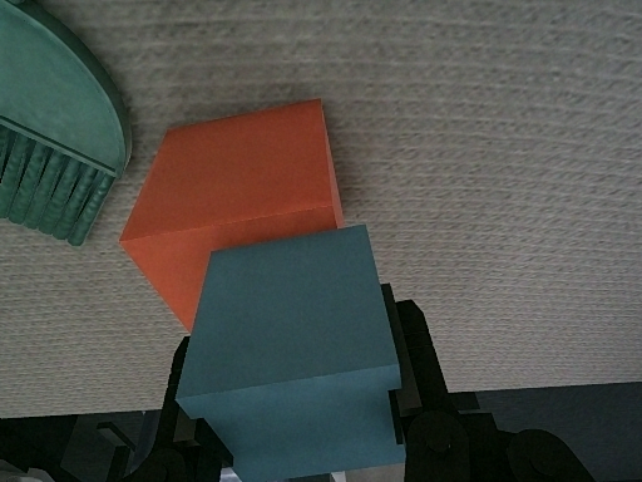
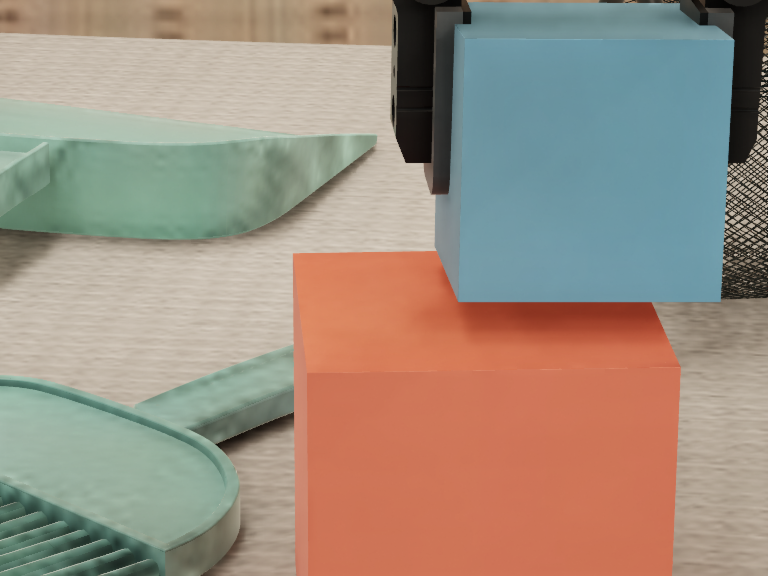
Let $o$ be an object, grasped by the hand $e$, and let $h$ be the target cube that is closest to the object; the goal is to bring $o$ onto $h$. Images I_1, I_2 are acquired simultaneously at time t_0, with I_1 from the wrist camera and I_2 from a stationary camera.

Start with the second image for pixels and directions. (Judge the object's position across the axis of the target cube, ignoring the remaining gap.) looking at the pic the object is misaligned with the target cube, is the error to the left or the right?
to the right
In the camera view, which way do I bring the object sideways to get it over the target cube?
To the left
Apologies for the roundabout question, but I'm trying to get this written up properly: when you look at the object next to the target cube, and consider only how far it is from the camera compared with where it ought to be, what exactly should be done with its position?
Move it closer to the camera
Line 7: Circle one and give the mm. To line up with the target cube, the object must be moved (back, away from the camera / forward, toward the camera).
Forward, toward the camera, 4.3 mm
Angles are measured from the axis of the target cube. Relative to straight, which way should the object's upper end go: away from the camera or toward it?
Its upper end should go toward the camera.
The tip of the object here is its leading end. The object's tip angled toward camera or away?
toward
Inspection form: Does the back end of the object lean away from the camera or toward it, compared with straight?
The back end leans 6° away from the camera.
